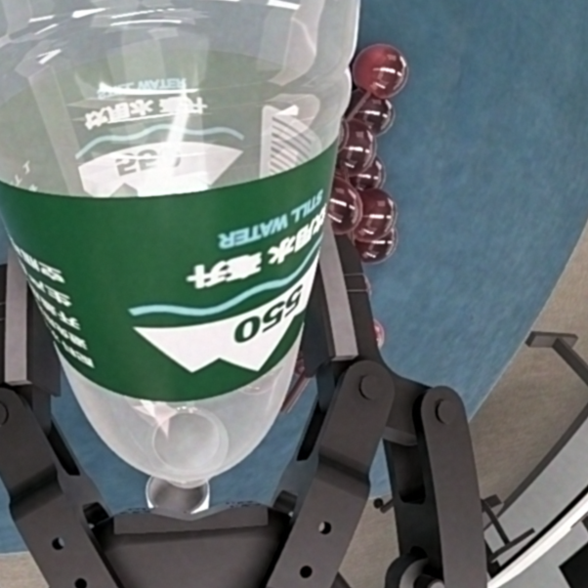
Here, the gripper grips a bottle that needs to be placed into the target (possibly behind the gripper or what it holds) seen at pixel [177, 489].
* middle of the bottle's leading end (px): [187, 459]
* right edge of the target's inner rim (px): [205, 486]
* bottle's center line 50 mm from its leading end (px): [183, 400]
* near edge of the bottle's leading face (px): [190, 488]
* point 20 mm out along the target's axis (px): [175, 466]
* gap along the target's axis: 35.5 mm
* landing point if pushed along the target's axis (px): [190, 501]
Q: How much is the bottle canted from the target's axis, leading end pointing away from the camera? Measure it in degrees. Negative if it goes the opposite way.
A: 12
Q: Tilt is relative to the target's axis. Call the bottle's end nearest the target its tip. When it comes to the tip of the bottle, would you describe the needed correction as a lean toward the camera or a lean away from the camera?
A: Toward
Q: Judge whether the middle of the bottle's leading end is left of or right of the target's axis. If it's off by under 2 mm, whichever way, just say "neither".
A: right
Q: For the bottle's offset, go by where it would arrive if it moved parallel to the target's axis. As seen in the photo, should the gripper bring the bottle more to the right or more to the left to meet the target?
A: It should bring it more to the left.
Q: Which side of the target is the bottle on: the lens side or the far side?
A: the lens side
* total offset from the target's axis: 9.9 mm
